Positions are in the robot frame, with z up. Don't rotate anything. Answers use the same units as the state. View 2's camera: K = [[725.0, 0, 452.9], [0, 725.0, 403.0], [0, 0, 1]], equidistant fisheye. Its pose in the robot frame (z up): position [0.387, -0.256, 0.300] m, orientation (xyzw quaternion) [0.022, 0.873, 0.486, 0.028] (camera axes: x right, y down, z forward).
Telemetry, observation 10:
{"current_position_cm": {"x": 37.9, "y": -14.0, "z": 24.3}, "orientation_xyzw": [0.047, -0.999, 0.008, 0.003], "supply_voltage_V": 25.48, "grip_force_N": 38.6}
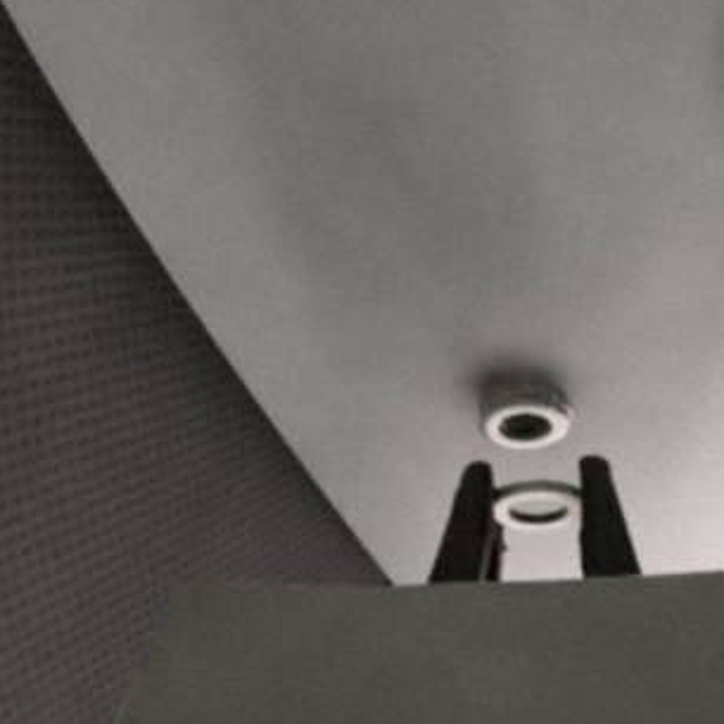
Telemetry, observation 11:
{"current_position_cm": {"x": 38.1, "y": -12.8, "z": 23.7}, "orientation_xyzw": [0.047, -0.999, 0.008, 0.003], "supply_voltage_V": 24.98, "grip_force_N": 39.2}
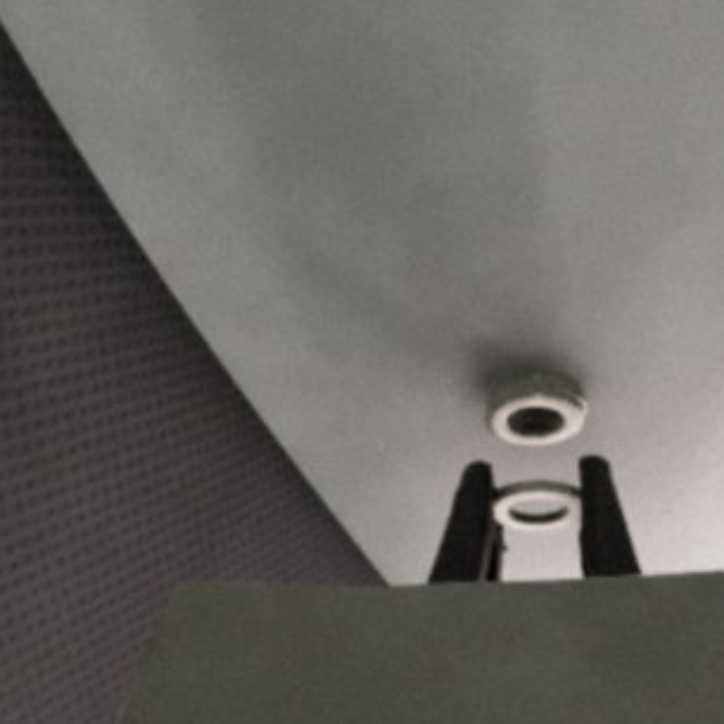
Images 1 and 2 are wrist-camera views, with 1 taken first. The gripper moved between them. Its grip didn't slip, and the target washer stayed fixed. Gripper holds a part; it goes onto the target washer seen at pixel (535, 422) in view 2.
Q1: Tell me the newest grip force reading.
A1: 39.2 N
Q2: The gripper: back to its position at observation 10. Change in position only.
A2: {"x": -0.2, "y": -1.2, "z": 0.6}
